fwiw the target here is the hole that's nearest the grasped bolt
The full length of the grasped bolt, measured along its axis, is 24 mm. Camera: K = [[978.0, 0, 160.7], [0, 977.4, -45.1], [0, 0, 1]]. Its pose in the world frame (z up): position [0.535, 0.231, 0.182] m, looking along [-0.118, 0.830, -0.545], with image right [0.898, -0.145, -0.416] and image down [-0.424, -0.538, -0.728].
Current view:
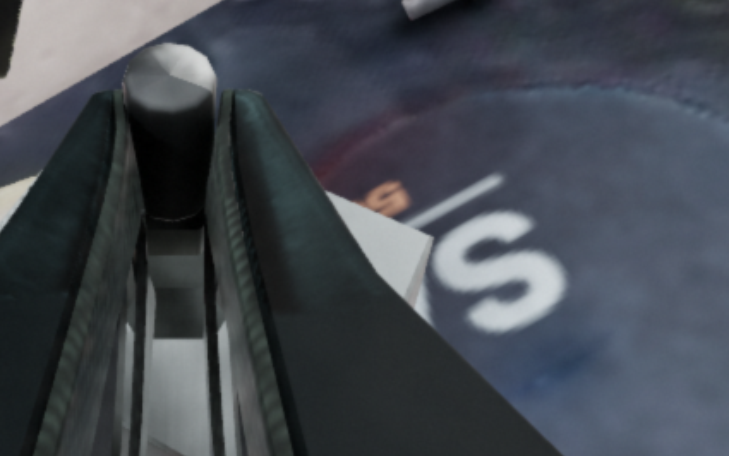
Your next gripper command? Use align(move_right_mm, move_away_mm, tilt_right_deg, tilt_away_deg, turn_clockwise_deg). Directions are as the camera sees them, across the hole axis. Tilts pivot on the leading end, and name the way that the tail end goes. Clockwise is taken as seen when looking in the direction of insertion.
align(0.1, 1.5, -1, 1, 0)
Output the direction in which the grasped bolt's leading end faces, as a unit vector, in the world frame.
[-0.39, 0.14, -0.91]
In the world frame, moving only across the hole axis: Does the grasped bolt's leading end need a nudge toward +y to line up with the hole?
yes
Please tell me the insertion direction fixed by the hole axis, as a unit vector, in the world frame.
[-0.38, 0.13, -0.92]
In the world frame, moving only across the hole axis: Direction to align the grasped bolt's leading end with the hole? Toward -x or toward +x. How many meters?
0.000 m
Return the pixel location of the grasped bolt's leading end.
[171, 219]
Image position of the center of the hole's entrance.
[173, 280]
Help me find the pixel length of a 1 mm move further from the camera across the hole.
7.4
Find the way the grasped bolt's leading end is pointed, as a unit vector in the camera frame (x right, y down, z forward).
[0.00, 0.75, 0.66]
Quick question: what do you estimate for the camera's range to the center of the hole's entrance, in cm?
12.6 cm
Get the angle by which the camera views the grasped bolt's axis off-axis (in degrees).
34°
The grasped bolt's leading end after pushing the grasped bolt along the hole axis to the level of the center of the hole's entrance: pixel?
[173, 291]
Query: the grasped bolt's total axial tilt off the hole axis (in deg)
1°
